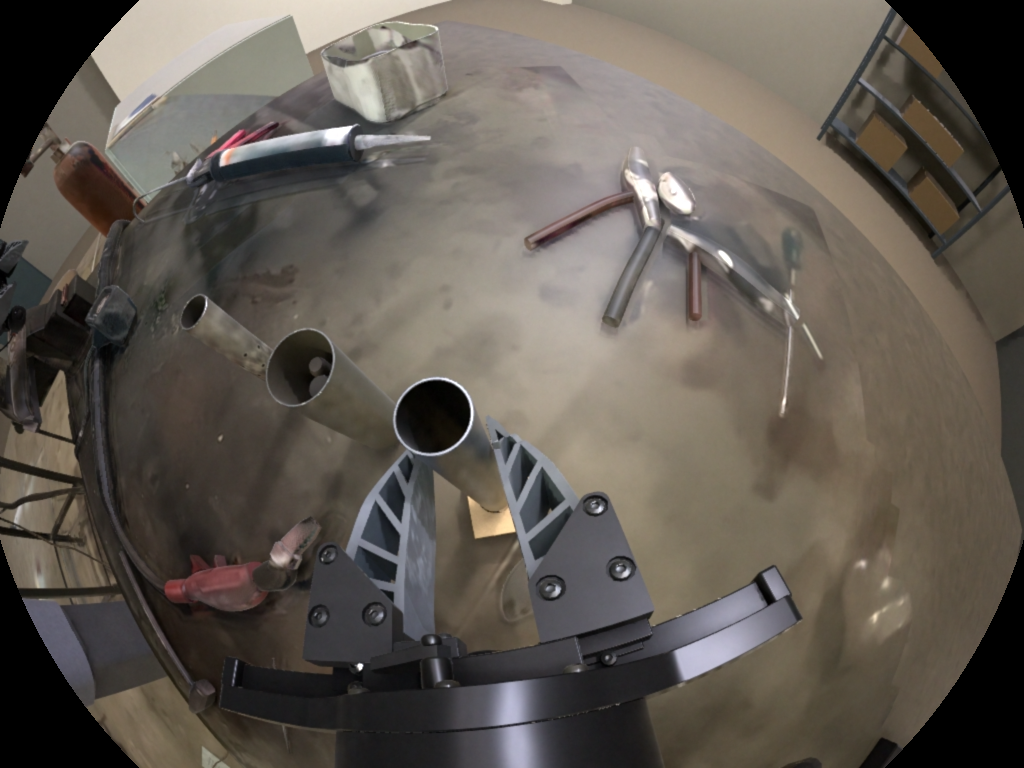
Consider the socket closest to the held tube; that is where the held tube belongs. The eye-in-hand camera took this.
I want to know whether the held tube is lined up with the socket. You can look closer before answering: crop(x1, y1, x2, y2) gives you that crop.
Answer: crop(450, 440, 550, 540)
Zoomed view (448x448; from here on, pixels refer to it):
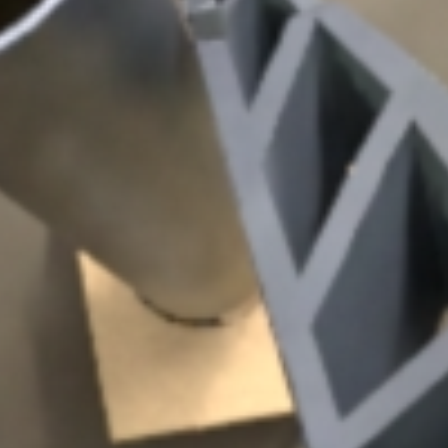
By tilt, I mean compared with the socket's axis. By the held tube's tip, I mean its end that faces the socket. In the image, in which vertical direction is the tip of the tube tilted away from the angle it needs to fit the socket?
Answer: Down
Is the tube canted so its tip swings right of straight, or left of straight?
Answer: Right
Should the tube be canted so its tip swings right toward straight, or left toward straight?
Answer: Left
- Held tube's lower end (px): (198, 246)
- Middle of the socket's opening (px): (201, 247)
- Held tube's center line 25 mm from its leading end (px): (179, 222)
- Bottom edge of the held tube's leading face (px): (197, 319)
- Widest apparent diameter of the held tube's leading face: 149 px
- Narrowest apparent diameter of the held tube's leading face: 145 px
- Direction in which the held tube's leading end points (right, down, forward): [0.06, 0.42, 0.91]
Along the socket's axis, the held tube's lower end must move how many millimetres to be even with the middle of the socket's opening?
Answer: Unclear when looking along the axis: about 0 to 14 mm. A look from the side would settle it.
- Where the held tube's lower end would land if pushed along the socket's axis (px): (200, 247)
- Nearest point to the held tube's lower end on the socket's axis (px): (200, 247)
